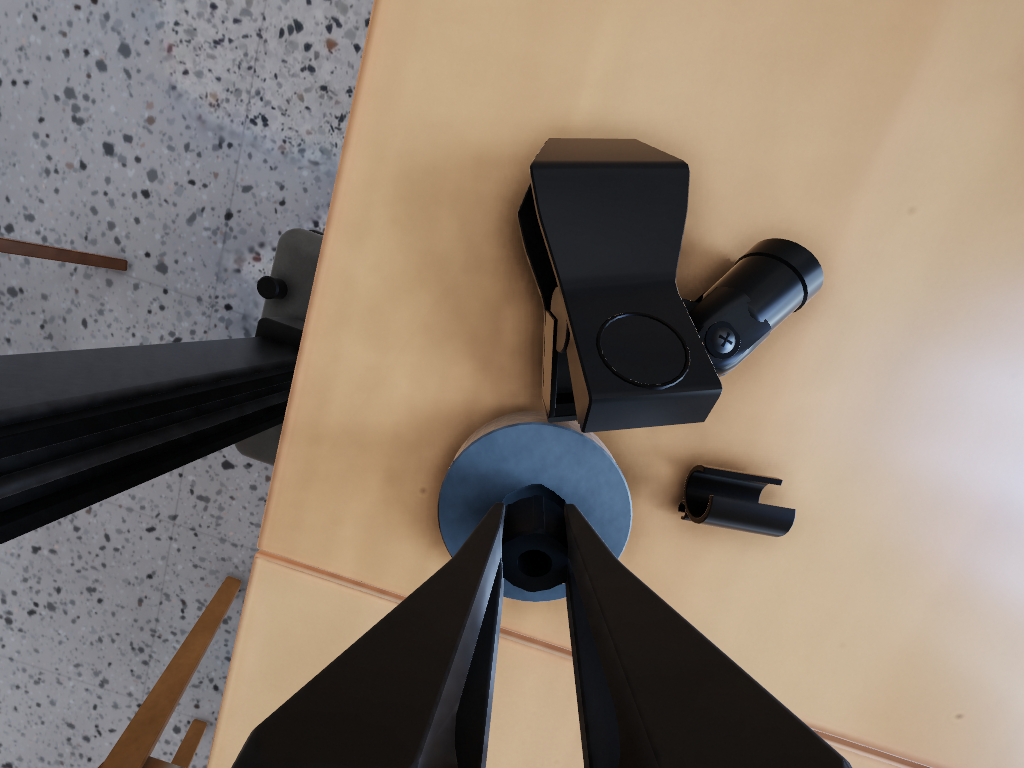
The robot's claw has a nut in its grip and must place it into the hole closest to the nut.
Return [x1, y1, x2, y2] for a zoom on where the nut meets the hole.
[460, 450, 610, 600]
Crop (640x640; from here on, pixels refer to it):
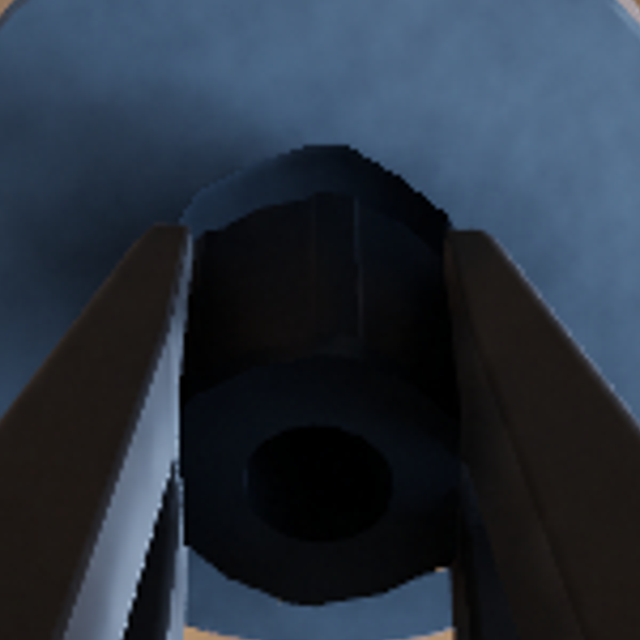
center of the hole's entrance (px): [314, 285]
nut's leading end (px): [317, 310]
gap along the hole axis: 6.7 mm
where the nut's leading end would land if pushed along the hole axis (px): [316, 262]
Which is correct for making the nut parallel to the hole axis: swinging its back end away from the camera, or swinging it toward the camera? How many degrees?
toward, 10 degrees
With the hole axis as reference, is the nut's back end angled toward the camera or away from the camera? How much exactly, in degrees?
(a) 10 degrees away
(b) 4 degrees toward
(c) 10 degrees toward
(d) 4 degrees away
a
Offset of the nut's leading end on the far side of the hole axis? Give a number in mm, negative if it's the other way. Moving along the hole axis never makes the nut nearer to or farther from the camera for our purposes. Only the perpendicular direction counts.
-1.9
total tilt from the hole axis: 10 degrees
